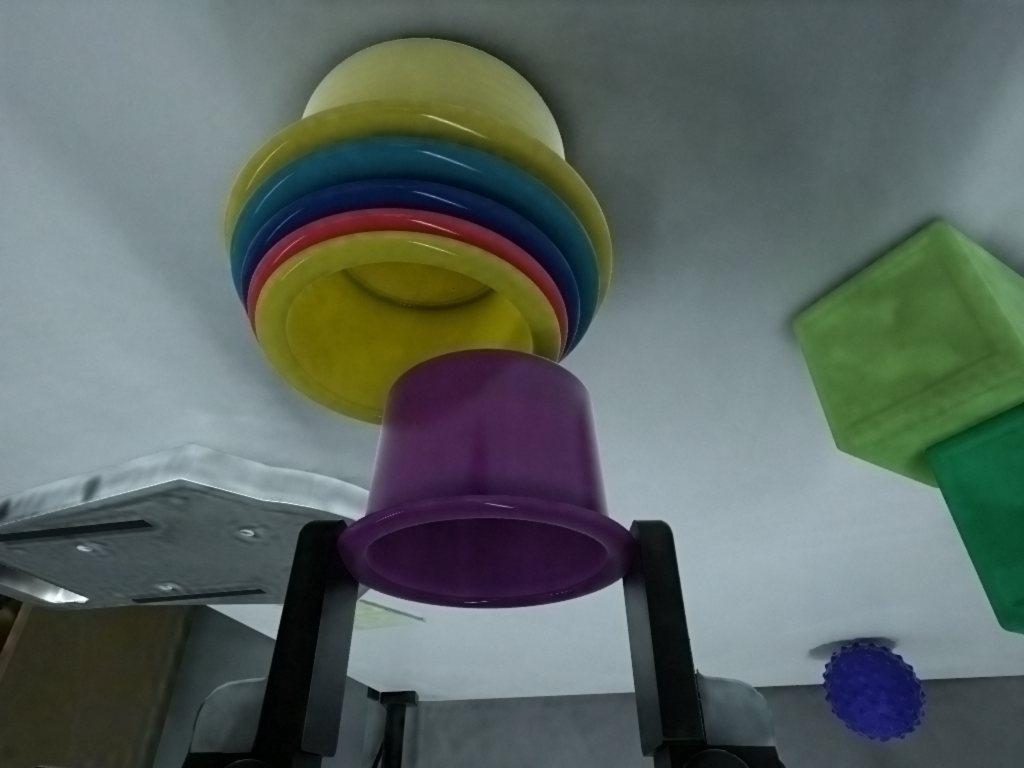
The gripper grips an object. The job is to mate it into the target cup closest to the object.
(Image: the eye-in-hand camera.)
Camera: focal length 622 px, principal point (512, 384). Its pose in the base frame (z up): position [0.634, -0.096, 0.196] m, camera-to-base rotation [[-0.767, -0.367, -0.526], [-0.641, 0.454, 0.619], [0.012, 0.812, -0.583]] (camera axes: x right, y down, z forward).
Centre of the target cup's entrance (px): (411, 355)
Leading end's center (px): (489, 404)
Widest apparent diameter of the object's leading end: 197 px
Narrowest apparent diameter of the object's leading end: 108 px
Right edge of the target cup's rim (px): (534, 362)
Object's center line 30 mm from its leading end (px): (488, 525)
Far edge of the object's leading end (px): (482, 451)
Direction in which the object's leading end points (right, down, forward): [-0.01, -0.82, 0.58]
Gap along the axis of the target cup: 2.8 mm
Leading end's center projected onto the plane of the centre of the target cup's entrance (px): (489, 394)
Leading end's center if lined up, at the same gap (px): (410, 365)
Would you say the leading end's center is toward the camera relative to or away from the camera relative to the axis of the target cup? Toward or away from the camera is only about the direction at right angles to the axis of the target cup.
Away
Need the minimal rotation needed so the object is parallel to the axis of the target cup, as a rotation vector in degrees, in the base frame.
[0, 0, 0]
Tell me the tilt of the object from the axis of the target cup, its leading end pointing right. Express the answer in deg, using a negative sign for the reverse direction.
0.1
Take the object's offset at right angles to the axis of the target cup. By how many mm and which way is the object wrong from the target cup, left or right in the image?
18.3 mm right
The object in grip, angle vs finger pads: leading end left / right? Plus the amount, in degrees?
Right, 0.1°
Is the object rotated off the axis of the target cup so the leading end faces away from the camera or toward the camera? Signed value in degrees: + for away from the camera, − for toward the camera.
-0.4
